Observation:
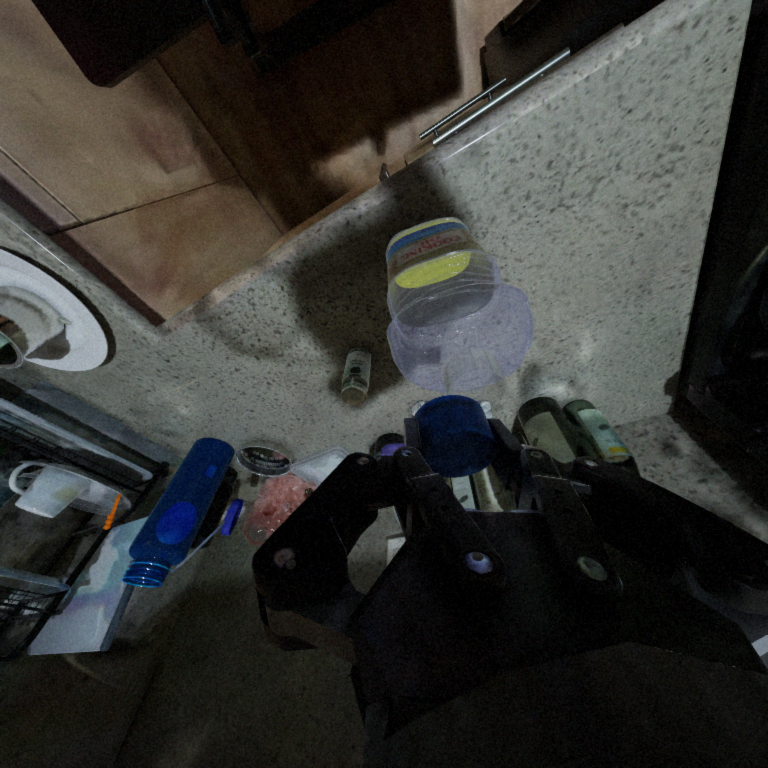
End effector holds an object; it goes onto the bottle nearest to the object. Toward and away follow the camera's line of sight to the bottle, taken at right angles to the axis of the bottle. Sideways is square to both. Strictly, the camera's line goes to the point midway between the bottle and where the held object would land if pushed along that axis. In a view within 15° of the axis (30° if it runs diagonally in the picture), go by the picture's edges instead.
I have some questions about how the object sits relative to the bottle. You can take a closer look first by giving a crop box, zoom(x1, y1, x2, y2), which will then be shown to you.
zoom(300, 310, 520, 530)
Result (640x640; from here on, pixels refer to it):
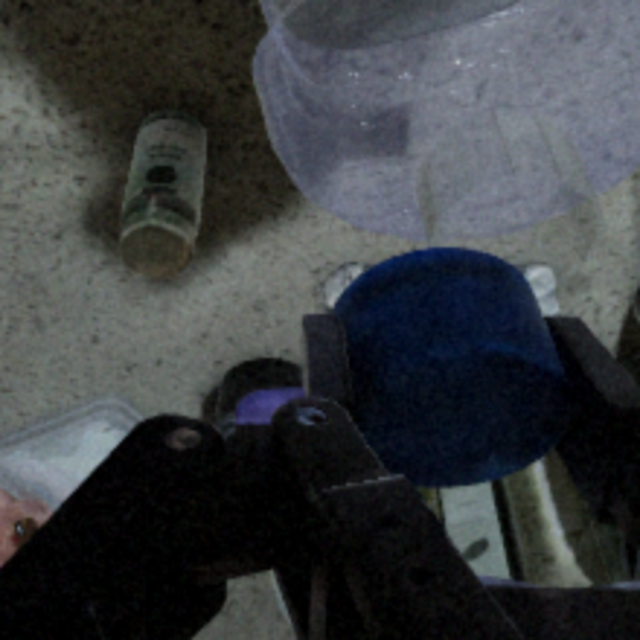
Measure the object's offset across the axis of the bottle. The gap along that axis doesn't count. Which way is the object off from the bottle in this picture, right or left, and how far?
Left, 20.7 mm
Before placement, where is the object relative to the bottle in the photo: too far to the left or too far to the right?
It's too far to the left.
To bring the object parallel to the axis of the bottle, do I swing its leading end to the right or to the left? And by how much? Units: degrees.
2° right
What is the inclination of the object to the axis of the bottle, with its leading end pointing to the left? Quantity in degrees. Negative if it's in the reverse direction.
2
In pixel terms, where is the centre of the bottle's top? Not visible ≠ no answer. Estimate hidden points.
(516, 239)
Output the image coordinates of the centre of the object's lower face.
(430, 317)
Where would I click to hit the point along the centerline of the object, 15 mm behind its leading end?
(444, 377)
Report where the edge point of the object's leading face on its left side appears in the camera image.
(331, 340)
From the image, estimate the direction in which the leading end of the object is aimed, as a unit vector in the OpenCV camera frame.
[-0.01, -0.67, 0.75]
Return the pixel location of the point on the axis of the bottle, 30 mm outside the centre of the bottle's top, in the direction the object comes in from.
(553, 352)
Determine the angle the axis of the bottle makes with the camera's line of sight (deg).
46
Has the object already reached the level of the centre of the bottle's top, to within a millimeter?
no
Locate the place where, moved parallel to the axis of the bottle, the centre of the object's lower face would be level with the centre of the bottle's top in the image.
(419, 265)
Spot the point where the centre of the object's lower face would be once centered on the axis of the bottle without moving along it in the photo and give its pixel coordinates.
(533, 291)
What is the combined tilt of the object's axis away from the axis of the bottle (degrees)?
2
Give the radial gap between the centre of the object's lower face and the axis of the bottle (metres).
0.0207
